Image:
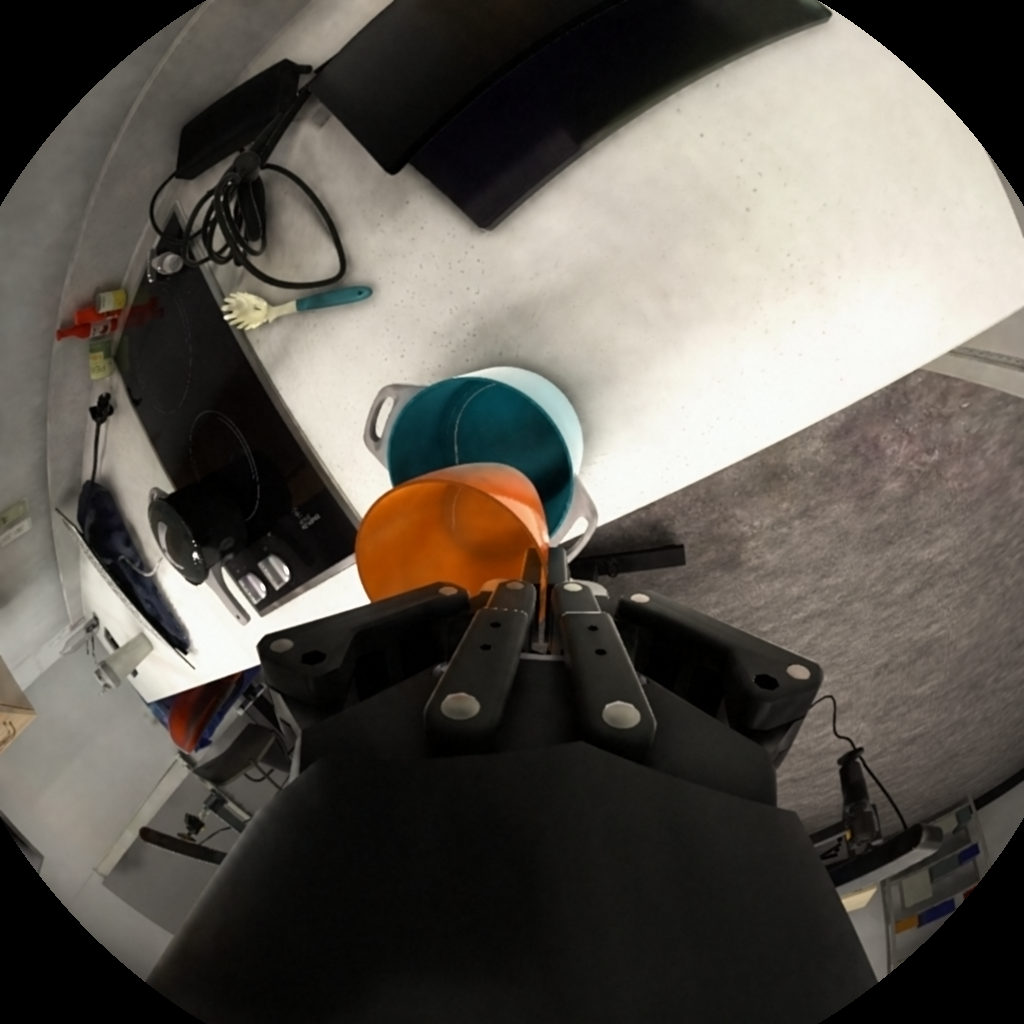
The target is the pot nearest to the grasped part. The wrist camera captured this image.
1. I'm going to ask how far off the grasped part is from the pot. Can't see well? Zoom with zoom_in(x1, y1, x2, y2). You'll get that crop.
zoom_in(260, 290, 650, 680)
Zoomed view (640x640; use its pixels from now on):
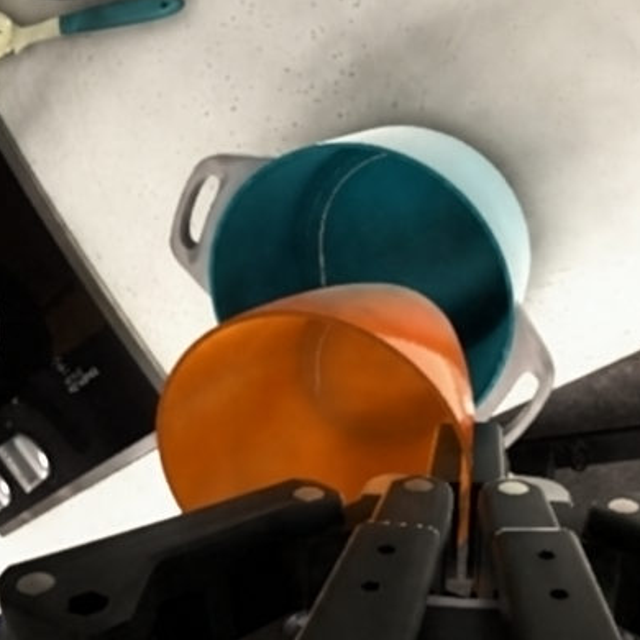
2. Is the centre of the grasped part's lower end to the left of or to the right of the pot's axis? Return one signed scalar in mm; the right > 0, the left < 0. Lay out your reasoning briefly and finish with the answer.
Leading end at (386, 355), pot at (350, 306)
Gap along the axis ≈ 11.0 mm
Pushed straight in, it lands at (396, 341)
Its miss has a component of 45.8 px to the right
Scale that way ≈ 2.77 px/mm
Offset = 45.8 / 2.77 = 16.5 mm
So: 16.5
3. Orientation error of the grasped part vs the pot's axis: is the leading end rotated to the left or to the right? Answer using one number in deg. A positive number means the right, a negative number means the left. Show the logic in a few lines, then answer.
Leading end at (386, 355)
50 mm back along its center line: (341, 420)
If it were straight, that would be at (331, 432)
The difference has a component of 10.4 px to the right
At about 3.54 px/mm, that's 10.4 / 3.54 = 2.9 mm
Its tail end leans asin(2.9 / 50) = 3° that way, so its leading end points to the left
So: -3
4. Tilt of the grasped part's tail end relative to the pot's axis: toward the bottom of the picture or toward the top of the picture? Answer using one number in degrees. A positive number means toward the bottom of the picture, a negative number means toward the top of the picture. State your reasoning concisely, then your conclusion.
Leading end at (386, 355)
50 mm back along its center line: (341, 420)
If it were straight, that would be at (331, 432)
The difference has a component of 14.0 px toward the top of the picture
At about 3.21 px/mm, that's 14.0 / 3.21 = 4.4 mm
Its tail end leans asin(4.4 / 50) = 5° that way, so its leading end points toward the bottom of the picture
So: -5
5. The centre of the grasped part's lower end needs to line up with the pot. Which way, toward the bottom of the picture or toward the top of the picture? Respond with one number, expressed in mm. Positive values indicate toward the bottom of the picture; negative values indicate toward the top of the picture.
-11.5
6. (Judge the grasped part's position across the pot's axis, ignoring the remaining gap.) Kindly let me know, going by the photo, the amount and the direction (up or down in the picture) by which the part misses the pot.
Down, 11.5 mm
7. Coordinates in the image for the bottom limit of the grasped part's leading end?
(386, 422)
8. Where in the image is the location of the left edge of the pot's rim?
(213, 293)
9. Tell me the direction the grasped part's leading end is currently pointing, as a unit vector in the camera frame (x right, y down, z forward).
[0.21, -0.35, 0.91]
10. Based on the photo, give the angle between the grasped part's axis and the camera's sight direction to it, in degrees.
25
